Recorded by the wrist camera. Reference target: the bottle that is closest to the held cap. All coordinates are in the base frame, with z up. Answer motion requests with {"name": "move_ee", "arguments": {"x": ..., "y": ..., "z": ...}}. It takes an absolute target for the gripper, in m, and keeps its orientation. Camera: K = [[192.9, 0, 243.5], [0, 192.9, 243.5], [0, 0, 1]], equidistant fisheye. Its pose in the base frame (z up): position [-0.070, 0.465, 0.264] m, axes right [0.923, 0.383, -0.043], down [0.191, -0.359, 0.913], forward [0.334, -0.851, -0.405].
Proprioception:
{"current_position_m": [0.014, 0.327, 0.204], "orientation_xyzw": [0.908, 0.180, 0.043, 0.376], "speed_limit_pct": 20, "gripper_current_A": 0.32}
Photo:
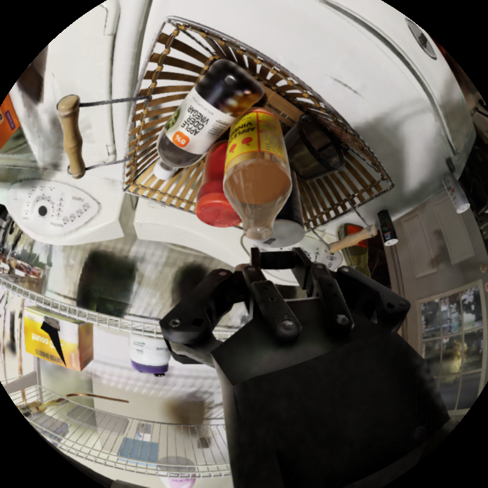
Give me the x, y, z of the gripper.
[0.014, 0.327, 0.204]
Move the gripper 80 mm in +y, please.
{"name": "move_ee", "arguments": {"x": 0.014, "y": 0.407, "z": 0.204}}
